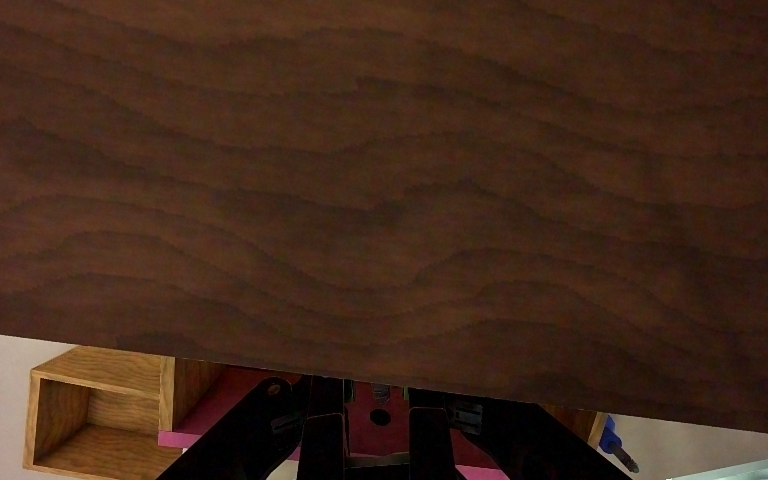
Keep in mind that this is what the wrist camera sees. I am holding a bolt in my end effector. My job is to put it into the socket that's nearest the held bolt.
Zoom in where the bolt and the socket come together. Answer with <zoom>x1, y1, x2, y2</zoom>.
<zoom>330, 360, 430, 460</zoom>
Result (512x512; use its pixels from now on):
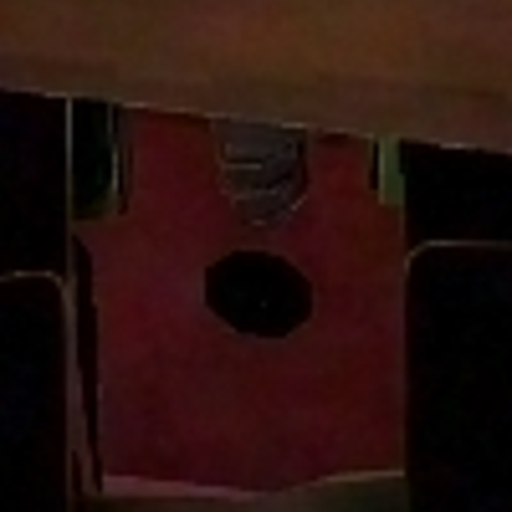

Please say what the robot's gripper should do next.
Tilt the bolt's back end 13° to the right and 2° further from the camera, pivoting on its leading end. Shift the bolt 0.7 mm to the right and 0.7 mm further from the camera. Then push it straight in.

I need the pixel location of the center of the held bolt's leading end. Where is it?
(266, 214)

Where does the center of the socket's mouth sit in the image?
(259, 286)

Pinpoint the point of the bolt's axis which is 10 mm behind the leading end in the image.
(260, 130)

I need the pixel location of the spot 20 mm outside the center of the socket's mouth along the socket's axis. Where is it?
(290, 120)

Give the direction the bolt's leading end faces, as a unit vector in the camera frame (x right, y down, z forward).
[0.06, 0.98, 0.18]

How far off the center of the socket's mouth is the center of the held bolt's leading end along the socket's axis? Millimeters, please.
9.1 mm

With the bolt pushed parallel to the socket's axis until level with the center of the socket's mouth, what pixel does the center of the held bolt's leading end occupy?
(252, 289)
